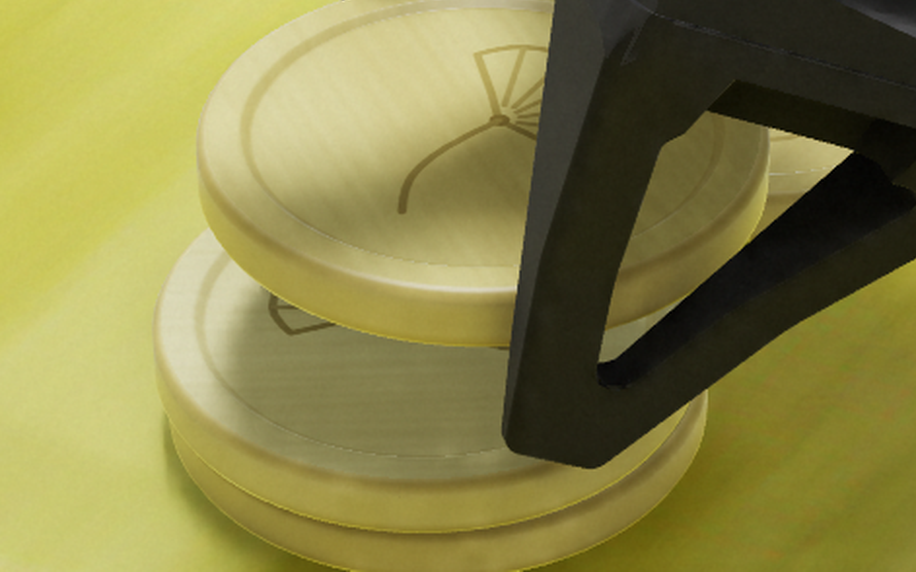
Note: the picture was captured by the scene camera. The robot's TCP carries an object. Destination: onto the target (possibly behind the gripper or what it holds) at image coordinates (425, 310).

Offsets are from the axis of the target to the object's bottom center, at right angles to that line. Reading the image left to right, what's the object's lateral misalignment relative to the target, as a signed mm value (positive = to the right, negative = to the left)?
+8 mm

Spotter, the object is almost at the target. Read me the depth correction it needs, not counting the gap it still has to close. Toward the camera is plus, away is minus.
-6 mm

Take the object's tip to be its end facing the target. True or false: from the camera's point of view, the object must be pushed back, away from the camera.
True

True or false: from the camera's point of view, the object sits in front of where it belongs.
True
